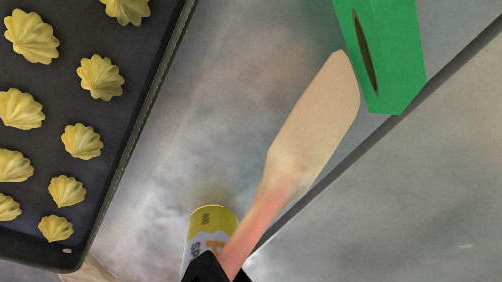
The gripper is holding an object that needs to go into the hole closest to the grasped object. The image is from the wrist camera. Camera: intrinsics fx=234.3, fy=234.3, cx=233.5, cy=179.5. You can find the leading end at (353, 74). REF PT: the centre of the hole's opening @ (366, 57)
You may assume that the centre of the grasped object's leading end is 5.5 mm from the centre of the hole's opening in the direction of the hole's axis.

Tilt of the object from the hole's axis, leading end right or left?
Left

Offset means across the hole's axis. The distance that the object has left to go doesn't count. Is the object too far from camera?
Yes

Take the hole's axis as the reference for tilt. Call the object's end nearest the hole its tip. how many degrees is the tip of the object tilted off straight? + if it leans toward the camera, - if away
-7°

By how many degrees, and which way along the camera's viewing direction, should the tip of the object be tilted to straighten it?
7° toward the camera
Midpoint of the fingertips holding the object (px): (215, 264)
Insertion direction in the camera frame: [0.67, -0.74, 0.10]
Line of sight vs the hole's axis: 47 degrees
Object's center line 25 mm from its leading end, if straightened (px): (330, 101)
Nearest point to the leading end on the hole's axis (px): (361, 63)
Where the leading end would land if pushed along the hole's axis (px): (358, 69)
